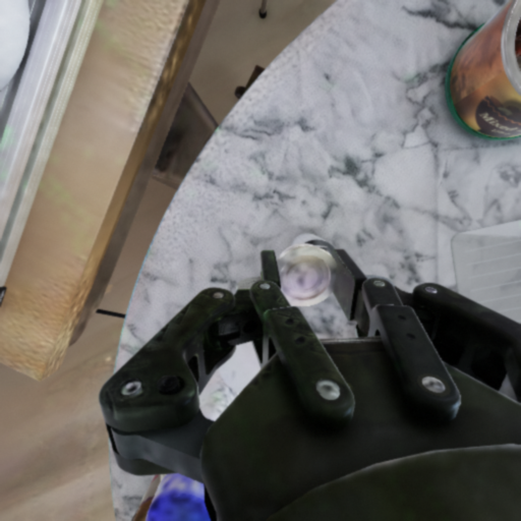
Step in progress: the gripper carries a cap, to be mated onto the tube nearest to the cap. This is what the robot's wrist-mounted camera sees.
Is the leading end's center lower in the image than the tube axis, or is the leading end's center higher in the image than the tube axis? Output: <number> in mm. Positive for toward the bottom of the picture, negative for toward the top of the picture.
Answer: -0.8
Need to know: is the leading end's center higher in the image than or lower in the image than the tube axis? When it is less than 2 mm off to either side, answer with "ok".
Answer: ok
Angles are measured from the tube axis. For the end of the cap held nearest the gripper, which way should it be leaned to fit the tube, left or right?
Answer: left
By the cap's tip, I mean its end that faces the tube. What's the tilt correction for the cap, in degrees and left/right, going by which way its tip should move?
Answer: 5° right
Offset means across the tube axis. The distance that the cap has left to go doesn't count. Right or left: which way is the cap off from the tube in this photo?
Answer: It's off to the left.
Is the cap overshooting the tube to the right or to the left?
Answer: left
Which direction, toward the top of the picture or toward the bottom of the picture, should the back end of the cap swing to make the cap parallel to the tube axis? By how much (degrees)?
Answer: 19° up
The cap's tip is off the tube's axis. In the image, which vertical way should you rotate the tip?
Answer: Down
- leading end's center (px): [301, 266]
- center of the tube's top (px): [318, 266]
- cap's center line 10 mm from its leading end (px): [304, 275]
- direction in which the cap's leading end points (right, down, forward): [-0.02, -0.45, 0.89]
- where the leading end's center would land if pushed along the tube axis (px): [300, 264]
